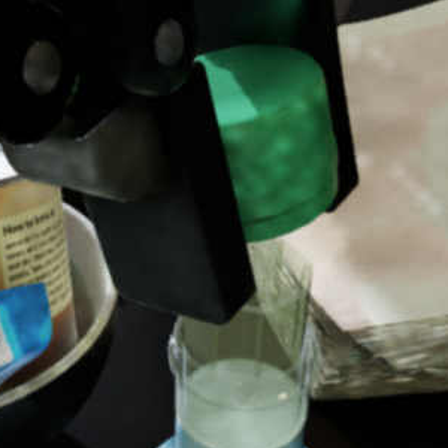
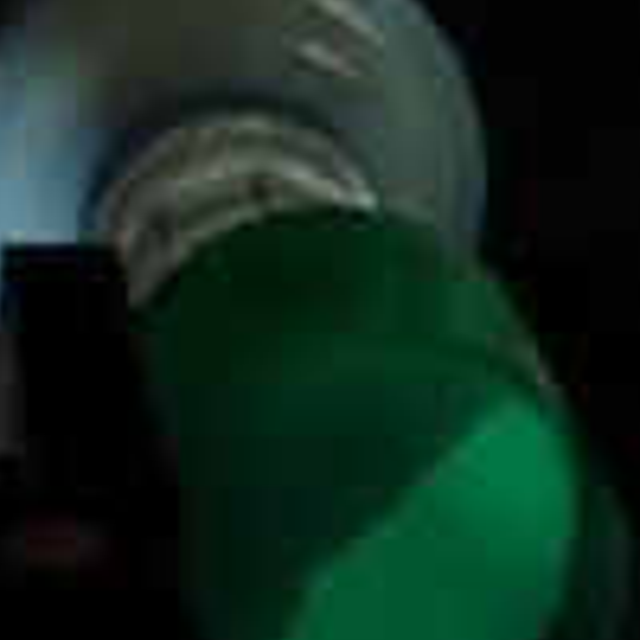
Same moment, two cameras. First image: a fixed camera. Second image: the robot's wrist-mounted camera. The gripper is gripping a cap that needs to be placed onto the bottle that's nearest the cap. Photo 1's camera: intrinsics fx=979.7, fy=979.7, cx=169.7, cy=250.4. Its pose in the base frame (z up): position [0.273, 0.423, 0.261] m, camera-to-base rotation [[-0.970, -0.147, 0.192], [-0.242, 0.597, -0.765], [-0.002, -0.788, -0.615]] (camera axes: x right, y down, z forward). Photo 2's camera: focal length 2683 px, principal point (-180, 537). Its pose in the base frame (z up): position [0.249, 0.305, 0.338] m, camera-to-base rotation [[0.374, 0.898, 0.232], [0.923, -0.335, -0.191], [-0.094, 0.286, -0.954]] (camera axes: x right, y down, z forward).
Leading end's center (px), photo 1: (253, 194)
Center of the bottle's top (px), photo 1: (249, 270)
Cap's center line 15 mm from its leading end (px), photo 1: (235, 104)
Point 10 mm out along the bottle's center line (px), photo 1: (252, 219)
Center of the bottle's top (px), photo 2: (261, 354)
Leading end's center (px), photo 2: (311, 398)
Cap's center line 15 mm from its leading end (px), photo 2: (354, 512)
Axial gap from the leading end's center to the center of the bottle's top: 16.3 mm
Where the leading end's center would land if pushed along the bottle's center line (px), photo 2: (291, 340)
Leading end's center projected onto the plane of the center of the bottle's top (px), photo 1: (247, 279)
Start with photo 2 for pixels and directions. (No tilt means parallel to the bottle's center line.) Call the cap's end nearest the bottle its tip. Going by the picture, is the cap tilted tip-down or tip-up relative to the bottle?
tip-up
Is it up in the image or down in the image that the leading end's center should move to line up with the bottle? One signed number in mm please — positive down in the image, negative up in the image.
1.0
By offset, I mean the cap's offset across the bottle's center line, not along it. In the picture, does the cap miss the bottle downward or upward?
It misses upward in the picture.
